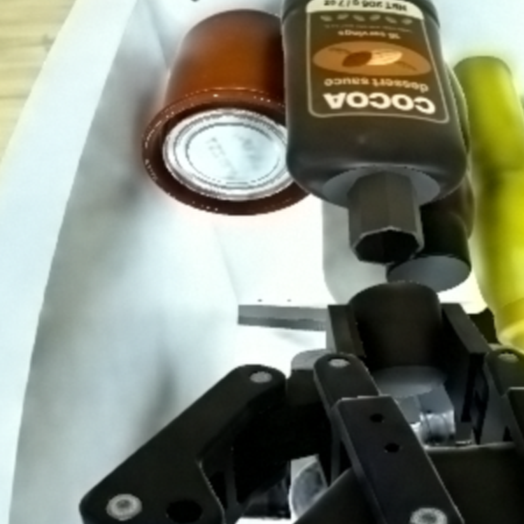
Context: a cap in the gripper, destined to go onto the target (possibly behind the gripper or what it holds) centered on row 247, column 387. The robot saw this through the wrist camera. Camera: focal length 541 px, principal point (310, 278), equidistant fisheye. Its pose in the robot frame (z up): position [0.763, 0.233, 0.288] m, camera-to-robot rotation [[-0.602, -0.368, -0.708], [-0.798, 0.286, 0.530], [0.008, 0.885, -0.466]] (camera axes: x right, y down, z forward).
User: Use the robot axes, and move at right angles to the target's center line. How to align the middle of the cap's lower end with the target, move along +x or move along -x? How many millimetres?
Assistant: +x, 0.1 mm
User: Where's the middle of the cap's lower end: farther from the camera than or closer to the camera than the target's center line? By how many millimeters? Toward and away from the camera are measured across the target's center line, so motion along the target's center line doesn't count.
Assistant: 0.0 mm
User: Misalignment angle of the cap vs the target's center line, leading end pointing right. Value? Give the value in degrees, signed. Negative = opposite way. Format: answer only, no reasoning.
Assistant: -1
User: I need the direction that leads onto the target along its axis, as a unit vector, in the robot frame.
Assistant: [0.00, 0.00, -1.00]
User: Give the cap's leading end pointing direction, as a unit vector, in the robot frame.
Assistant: [-0.05, 0.04, -1.00]
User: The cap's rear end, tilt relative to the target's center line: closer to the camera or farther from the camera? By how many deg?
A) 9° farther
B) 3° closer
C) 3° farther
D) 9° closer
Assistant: B
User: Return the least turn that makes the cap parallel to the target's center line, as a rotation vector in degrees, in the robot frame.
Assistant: [-3, -3, 0]
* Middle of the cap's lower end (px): (392, 305)
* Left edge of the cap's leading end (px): (345, 310)
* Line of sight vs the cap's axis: 62°
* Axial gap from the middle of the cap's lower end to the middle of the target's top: 21.4 mm
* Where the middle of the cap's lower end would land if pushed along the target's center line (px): (387, 247)
